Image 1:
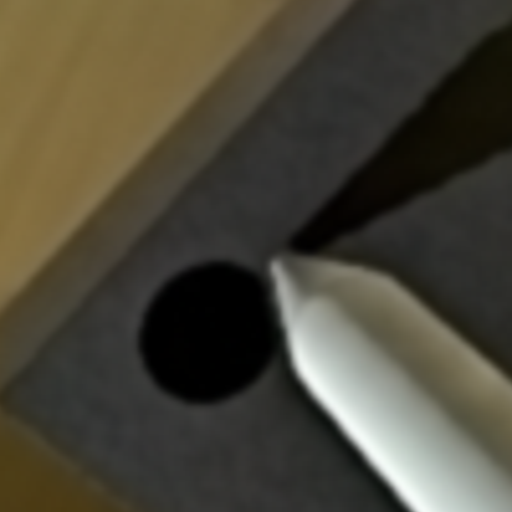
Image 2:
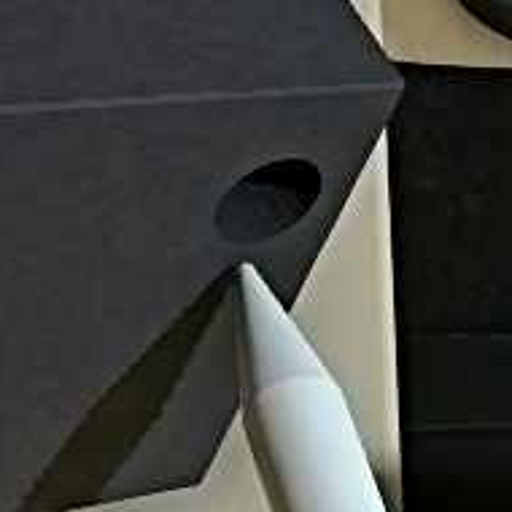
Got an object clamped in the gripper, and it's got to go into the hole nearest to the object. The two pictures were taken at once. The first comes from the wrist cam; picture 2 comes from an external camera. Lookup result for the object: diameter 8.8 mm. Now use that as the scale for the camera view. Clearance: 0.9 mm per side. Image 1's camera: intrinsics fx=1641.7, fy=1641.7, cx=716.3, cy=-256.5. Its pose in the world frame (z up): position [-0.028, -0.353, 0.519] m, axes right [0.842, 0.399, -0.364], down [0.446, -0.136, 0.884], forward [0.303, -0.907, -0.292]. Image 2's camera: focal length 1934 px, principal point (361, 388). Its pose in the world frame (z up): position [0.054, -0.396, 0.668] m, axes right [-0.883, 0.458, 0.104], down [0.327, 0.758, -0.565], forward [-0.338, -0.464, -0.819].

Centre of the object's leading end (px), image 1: (281, 261)
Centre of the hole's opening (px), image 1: (211, 332)
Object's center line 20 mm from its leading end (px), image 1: (367, 348)
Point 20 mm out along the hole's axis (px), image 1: (247, 388)
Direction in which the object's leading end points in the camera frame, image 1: [-0.52, -0.03, 0.85]
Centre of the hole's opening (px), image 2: (268, 202)
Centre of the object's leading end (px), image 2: (242, 267)
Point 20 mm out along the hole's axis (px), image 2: (373, 374)
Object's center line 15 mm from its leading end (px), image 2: (286, 393)
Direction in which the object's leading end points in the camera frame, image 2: [-0.29, -0.75, 0.59]
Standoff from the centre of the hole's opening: 1 mm
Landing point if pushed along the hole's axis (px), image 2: (237, 258)
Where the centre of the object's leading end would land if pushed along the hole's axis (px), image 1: (279, 259)
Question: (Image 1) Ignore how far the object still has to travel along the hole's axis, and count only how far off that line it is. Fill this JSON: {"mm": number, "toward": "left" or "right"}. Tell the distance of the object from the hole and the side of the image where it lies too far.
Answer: {"mm": 5, "toward": "right"}
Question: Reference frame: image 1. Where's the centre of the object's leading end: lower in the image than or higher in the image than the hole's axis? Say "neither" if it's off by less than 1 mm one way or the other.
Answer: Higher
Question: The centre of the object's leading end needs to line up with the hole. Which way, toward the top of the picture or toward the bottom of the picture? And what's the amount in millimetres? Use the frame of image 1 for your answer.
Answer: Down, 5 mm
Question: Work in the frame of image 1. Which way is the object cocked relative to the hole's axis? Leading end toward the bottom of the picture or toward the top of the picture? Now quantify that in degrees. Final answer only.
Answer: Up, 9 deg
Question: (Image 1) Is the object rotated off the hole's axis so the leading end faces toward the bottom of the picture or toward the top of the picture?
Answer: Up
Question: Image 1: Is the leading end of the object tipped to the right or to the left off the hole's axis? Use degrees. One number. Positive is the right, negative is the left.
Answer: -8
